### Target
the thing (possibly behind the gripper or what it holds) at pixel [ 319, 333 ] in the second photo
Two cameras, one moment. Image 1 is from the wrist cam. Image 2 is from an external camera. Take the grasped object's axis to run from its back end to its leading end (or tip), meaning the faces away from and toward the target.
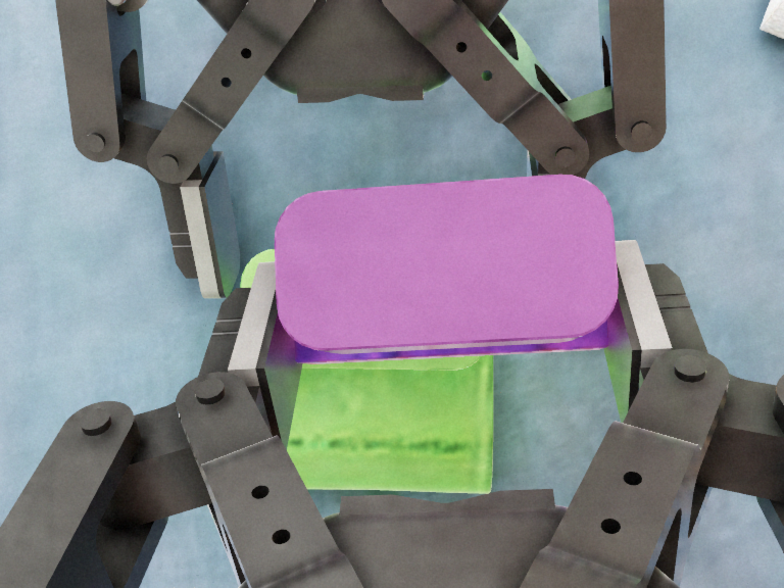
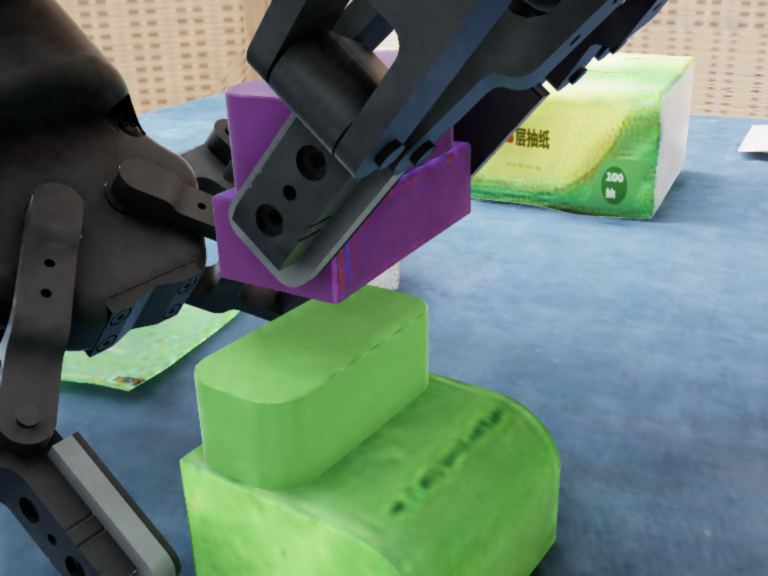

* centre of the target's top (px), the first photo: [364, 308]
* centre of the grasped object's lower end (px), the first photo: [448, 285]
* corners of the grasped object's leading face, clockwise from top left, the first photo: [304, 224], [589, 206], [599, 349], [310, 364]
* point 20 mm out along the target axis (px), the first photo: [354, 301]
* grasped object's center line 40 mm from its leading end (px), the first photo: [441, 265]
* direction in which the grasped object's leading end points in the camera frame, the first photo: [0.09, 0.09, 0.99]
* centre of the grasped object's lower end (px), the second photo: [355, 244]
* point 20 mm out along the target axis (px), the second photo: [315, 251]
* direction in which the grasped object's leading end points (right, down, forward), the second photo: [0.03, 0.92, 0.40]
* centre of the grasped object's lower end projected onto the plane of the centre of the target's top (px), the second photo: [357, 298]
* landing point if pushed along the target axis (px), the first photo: [449, 291]
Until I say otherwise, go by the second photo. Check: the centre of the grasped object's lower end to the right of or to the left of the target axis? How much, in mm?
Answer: right, 9.4 mm
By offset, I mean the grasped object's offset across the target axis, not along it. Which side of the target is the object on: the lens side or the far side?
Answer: the far side
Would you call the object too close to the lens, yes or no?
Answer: No
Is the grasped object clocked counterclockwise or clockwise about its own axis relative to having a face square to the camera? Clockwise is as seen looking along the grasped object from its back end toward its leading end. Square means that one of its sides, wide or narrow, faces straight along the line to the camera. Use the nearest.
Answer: clockwise
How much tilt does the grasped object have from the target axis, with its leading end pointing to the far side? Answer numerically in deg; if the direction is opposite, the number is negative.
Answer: +1
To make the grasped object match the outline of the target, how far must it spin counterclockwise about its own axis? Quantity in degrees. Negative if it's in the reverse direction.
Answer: -4
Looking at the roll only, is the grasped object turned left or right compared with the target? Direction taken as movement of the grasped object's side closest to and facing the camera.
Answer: right
